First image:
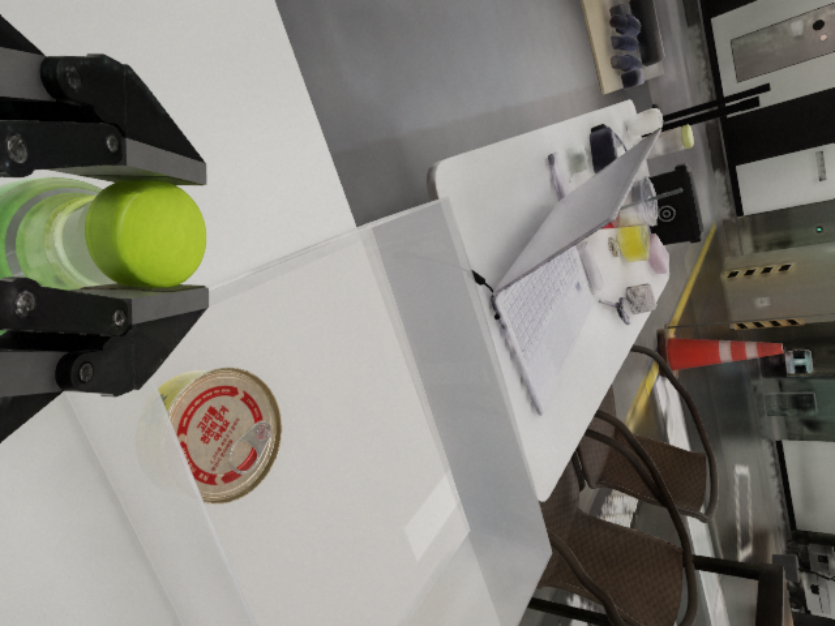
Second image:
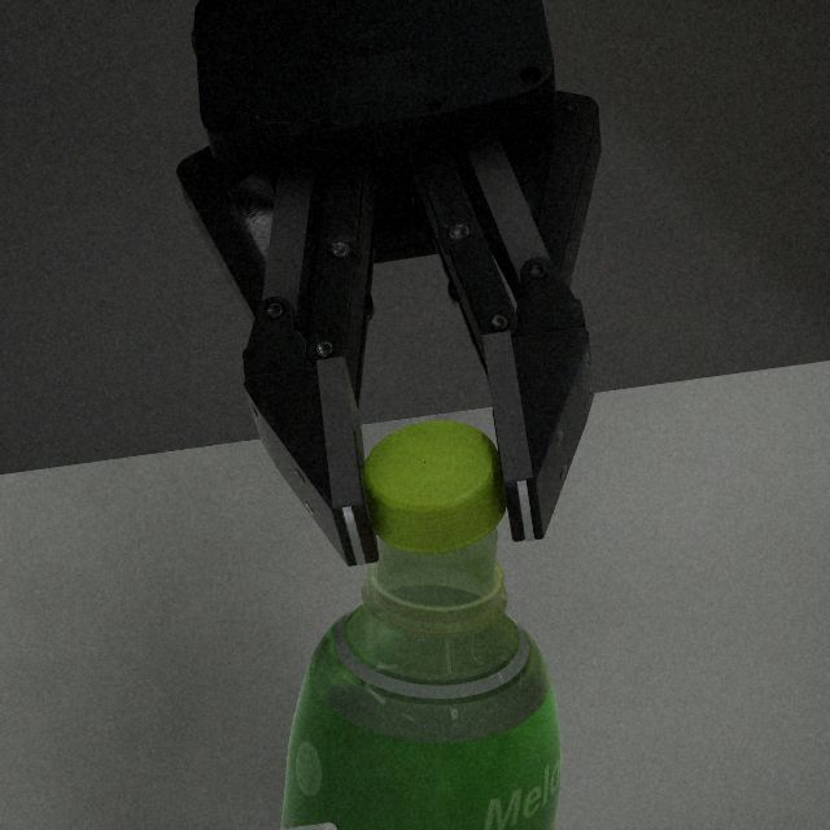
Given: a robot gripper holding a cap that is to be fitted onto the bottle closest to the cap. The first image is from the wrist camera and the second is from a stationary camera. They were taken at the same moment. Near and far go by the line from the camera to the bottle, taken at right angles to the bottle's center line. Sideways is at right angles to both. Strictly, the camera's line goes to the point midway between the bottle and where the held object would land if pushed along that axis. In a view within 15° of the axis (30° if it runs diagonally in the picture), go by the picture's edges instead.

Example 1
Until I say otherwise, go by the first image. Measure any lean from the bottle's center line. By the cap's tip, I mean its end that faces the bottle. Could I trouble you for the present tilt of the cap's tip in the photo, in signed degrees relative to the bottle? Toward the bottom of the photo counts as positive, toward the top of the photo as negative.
-15°
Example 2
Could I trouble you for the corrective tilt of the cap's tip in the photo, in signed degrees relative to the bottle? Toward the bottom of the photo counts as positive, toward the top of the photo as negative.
+15°
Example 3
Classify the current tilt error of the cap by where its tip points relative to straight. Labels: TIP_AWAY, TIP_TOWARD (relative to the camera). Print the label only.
TIP_TOWARD
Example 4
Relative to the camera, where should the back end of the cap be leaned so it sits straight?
Toward the camera
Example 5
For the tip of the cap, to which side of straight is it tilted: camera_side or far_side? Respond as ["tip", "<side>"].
["tip", "camera_side"]
